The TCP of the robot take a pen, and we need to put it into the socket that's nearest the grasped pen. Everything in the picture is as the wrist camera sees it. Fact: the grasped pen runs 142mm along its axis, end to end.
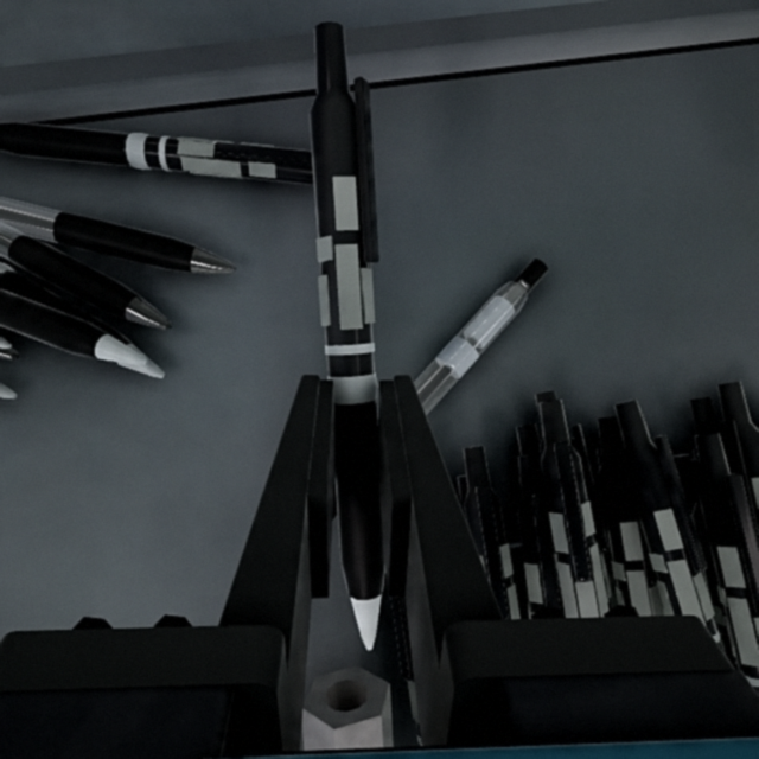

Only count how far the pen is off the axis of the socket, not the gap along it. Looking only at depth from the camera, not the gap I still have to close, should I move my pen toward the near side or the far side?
Toward the far side.
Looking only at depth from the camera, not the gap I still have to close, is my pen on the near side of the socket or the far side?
It's on the near side.
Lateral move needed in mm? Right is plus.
-6.4 mm
